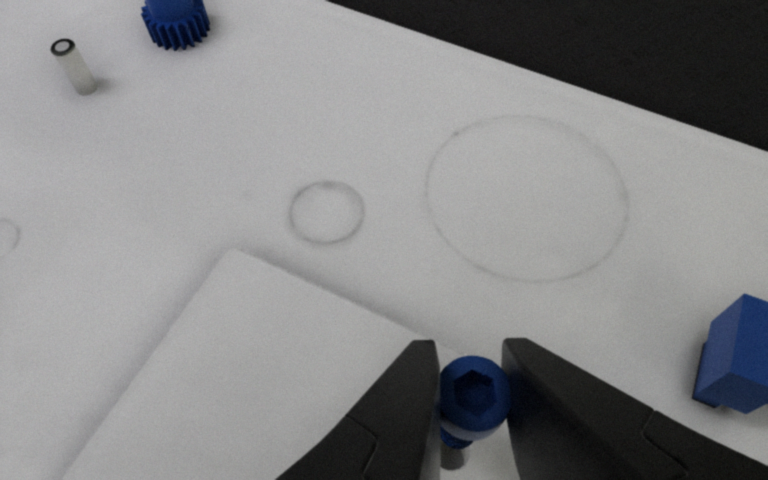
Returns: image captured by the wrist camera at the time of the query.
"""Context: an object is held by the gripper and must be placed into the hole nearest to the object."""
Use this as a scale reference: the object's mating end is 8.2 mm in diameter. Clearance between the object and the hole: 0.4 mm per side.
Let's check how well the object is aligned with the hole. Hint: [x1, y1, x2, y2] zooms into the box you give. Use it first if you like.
[390, 360, 510, 480]
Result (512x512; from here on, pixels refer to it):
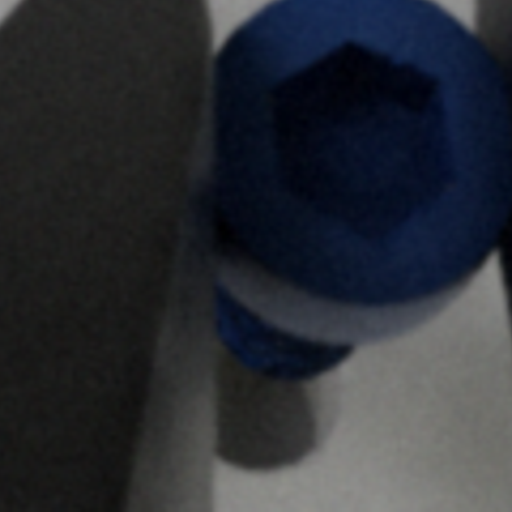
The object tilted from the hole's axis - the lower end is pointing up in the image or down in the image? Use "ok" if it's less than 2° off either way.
ok
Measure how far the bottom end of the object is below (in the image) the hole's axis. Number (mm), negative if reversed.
-0.7
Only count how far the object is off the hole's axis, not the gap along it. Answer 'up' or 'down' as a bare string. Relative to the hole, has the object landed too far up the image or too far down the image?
up
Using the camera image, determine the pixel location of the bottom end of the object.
(285, 291)
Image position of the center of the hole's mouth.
(257, 380)
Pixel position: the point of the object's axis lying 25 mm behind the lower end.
(352, 155)
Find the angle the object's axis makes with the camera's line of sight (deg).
14°
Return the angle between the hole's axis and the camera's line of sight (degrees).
12°
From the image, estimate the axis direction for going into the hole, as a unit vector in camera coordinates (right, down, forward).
[0.01, 0.50, 0.87]
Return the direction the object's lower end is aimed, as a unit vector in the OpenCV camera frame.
[0.00, 0.48, 0.87]
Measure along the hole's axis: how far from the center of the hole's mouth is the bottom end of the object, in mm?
Hard to tell when looking along the axis: about 13 to 29 mm. A side view would help.
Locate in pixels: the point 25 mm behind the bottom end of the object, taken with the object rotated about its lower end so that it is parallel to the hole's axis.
(342, 144)
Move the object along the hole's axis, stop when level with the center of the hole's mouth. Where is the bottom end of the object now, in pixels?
(256, 366)
